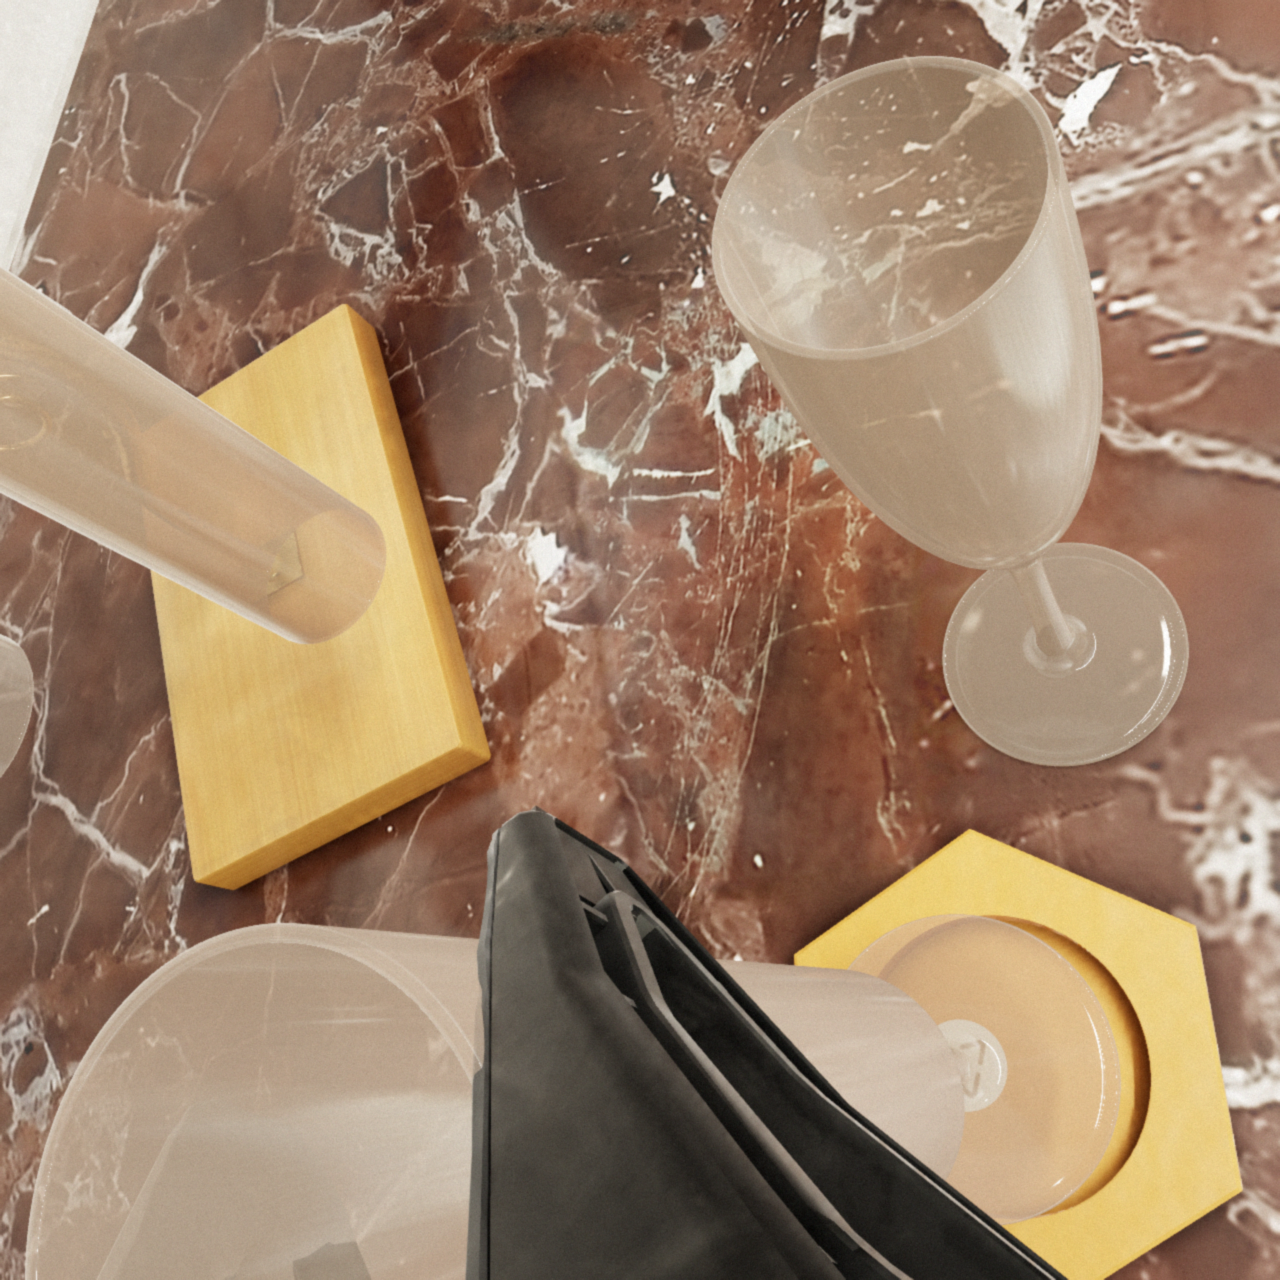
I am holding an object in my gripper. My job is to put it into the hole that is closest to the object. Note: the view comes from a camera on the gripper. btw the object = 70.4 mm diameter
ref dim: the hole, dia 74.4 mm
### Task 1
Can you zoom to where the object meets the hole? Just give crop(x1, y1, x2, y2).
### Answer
crop(580, 720, 1140, 1280)
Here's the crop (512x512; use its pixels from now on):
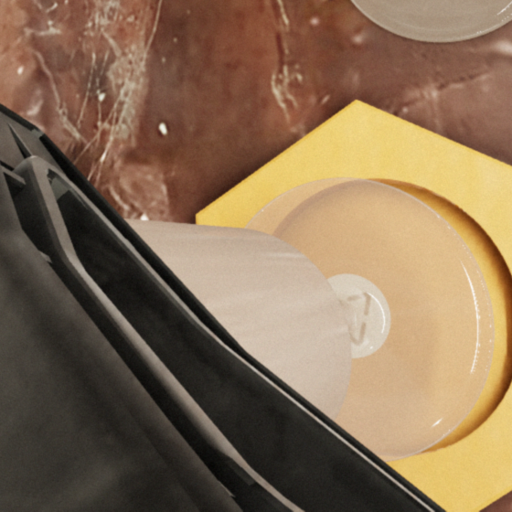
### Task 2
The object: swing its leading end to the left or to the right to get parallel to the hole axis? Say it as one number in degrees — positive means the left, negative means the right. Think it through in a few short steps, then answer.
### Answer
Leading end at (351, 315)
50 mm back along its center line: (306, 326)
If it were straight, that would be at (307, 307)
The difference has a component of 2.2 px to the left
At about 4.44 px/mm, that's 2.2 / 4.44 = 0.5 mm
Its rear end leans asin(0.5 / 50) = 1° that way, so its leading end points to the right
Answer: 1
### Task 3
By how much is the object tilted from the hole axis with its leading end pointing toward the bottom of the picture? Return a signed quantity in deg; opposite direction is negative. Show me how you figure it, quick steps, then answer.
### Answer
Leading end at (351, 315)
50 mm back along its center line: (306, 326)
If it were straight, that would be at (307, 307)
The difference has a component of 19.0 px toward the bottom of the picture
At about 4.73 px/mm, that's 19.0 / 4.73 = 4.0 mm
Its rear end leans asin(4.0 / 50) = 5° that way, so its leading end points toward the top of the picture
Answer: -5
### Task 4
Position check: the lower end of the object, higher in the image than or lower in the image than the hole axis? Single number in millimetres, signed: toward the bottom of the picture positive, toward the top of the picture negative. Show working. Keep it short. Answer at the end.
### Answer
Leading end at (351, 315), hole at (380, 311)
Gap along the axis ≈ 28.7 mm
Pushed straight in, it lands at (371, 318)
Its miss has a component of 6.6 px toward the bottom of the picture
Scale that way ≈ 3.74 px/mm
Offset = 6.6 / 3.74 = 1.8 mm
Answer: 1.8
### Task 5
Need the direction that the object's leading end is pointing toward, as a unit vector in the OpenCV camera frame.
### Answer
[0.43, 0.25, 0.87]
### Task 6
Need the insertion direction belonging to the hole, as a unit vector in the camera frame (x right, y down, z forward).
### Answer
[0.42, 0.32, 0.85]
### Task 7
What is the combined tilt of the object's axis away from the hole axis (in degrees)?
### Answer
5
